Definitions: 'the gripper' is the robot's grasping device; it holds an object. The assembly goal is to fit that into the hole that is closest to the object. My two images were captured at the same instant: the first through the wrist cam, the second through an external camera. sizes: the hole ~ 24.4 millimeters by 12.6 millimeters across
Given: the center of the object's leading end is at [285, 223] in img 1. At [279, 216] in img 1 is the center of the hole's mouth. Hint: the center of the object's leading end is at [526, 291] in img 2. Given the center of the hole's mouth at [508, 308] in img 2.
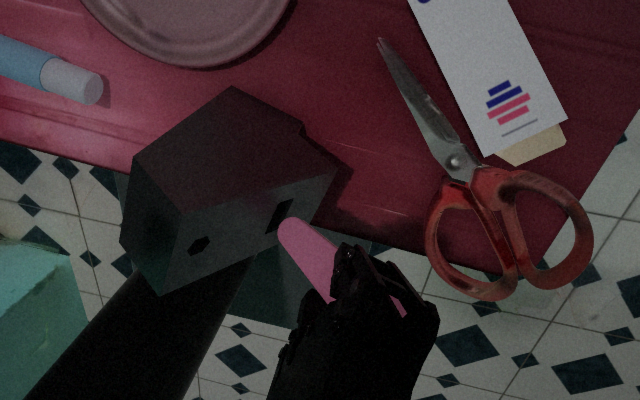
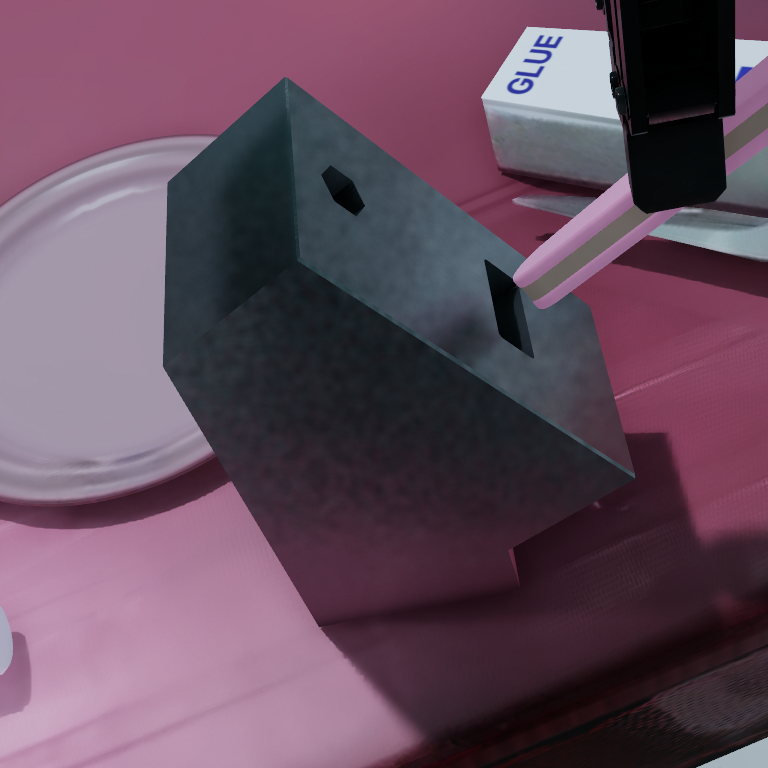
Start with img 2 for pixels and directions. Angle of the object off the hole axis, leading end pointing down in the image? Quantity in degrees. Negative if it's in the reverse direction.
+4
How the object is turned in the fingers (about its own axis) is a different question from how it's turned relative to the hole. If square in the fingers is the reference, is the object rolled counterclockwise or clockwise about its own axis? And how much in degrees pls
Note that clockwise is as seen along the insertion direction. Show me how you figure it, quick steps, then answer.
Across its leading end, its midline runs from [511, 275] to [540, 306]
Square in the fingers, that would run from [511, 278] to [540, 303]
So it's rolled about 19° clockwise
Answer: 19° clockwise
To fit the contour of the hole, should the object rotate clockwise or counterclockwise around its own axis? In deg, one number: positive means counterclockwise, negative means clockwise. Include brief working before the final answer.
Across its leading end, its midline runs from [511, 275] to [540, 306]
Matched to the hole, that would run from [511, 281] to [540, 300]
So it's rolled about 31° clockwise
Answer: +31
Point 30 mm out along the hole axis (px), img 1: [315, 252]
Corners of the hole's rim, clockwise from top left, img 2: [483, 257], [517, 282], [535, 360], [499, 335]
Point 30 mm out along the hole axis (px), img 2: [615, 235]
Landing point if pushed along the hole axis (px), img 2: [506, 304]
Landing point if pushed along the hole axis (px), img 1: [278, 216]
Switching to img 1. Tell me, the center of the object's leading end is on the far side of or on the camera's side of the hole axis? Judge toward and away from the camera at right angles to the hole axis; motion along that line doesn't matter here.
Camera's side
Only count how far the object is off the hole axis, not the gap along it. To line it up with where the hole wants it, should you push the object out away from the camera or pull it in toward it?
Push out
